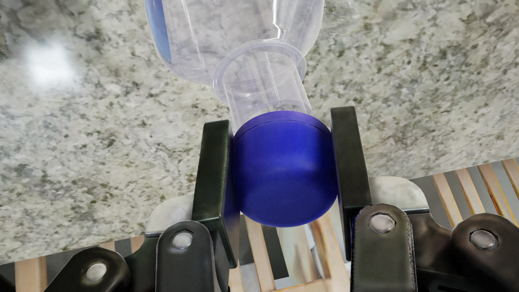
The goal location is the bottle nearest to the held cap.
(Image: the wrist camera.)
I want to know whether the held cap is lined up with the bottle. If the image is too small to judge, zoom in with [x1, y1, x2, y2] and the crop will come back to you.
[190, 80, 370, 260]
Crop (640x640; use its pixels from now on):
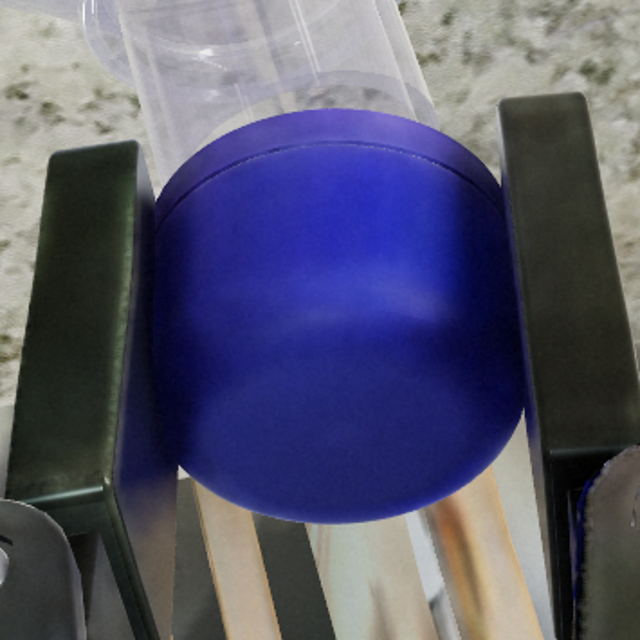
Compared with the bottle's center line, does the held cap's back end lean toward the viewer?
Yes
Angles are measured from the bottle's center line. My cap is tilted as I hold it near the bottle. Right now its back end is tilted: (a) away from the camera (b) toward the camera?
b
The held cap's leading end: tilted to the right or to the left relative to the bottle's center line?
Right
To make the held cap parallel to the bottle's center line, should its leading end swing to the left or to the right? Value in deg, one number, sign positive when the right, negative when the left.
-10
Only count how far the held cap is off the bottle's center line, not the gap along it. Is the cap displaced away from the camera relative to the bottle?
No
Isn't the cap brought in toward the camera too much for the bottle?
Yes
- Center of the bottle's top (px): x=302, y=165
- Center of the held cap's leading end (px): x=329, y=242
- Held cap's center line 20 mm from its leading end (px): x=338, y=430
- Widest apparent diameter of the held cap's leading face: 365 px
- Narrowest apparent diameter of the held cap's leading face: 252 px
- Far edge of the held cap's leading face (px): x=358, y=357
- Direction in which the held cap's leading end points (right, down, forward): [-0.01, -0.72, 0.70]
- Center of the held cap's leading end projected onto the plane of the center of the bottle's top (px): x=299, y=147
